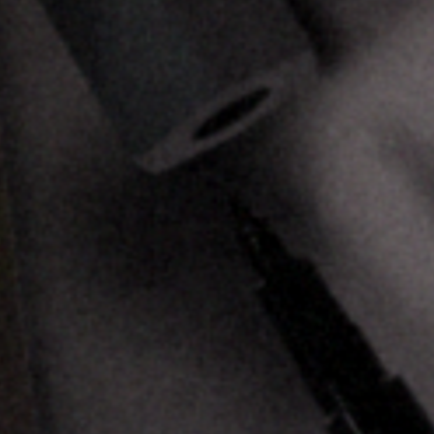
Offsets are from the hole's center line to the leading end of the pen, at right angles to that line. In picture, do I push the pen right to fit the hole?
Yes
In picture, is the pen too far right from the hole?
No
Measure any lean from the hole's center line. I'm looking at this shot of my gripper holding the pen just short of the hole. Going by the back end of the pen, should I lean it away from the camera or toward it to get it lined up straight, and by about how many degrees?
Away from the camera, 5°
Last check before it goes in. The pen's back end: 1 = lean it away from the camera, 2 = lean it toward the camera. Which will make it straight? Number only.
1
